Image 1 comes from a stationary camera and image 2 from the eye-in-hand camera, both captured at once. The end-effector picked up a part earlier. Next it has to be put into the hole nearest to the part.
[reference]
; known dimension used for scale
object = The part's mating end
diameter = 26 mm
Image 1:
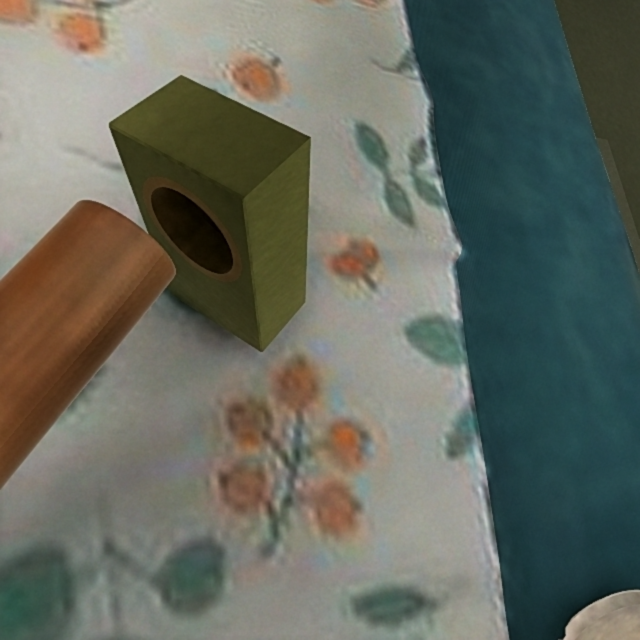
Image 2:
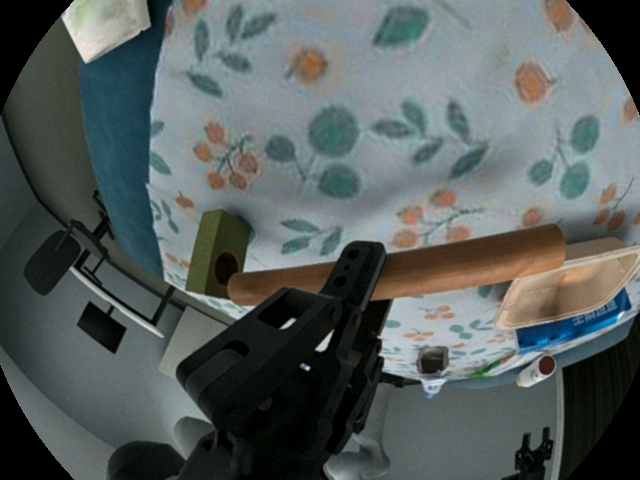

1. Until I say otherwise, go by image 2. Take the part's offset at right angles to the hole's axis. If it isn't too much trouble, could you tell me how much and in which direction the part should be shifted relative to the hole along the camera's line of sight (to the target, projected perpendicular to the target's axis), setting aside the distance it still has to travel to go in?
5 mm away from the camera
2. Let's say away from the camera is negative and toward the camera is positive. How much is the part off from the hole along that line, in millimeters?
+5 mm
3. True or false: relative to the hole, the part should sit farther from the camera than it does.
True
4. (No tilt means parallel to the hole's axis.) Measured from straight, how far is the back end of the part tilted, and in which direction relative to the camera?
4.6°, toward the camera
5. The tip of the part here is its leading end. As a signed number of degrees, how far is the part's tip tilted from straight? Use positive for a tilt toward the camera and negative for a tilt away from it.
-4.6°
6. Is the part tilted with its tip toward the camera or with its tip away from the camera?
It's tilted 4.6° with its tip away from the camera.
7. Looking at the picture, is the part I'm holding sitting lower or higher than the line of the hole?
lower
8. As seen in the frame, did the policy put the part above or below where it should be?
Below
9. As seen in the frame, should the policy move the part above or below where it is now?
Above
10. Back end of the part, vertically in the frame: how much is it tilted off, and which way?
6.5°, up
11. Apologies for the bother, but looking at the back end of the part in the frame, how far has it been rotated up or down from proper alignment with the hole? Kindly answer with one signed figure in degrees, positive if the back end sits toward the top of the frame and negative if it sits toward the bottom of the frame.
+6.5°
